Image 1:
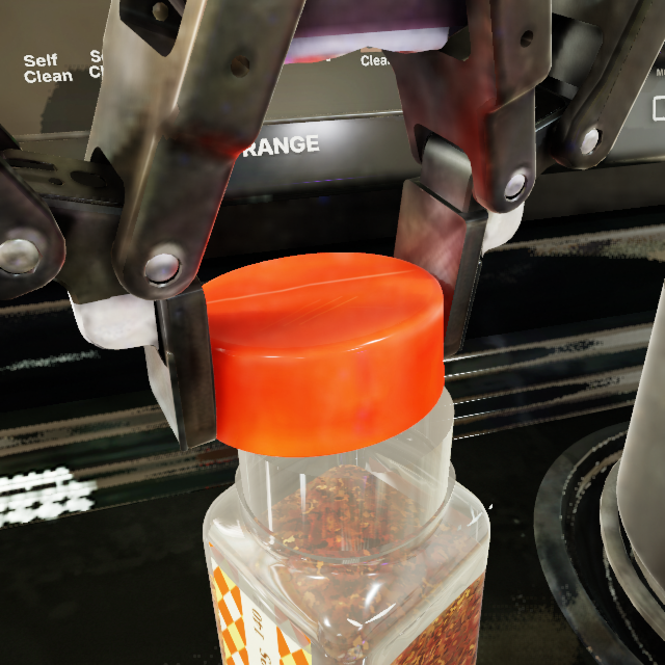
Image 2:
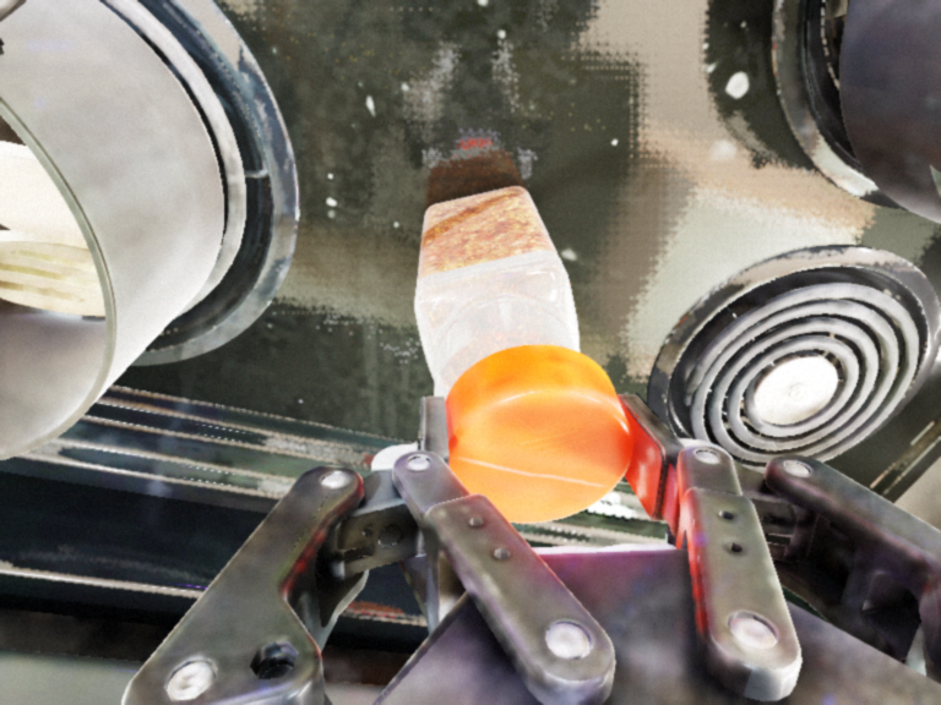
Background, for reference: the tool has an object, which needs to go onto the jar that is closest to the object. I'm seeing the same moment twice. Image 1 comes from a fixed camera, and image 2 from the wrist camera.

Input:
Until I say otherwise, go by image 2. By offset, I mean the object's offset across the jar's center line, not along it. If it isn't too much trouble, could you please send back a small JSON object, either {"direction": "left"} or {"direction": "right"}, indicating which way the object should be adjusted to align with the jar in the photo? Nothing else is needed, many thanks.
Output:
{"direction": "left"}

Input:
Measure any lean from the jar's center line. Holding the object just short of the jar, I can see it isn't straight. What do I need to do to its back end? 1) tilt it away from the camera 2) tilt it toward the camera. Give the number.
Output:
2

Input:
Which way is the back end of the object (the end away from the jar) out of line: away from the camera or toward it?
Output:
Away from the camera

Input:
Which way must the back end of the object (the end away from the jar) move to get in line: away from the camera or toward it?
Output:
Toward it

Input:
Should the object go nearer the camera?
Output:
Yes

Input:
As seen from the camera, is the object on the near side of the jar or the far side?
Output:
far

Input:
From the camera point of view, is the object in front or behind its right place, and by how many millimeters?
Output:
Behind, 3.1 mm
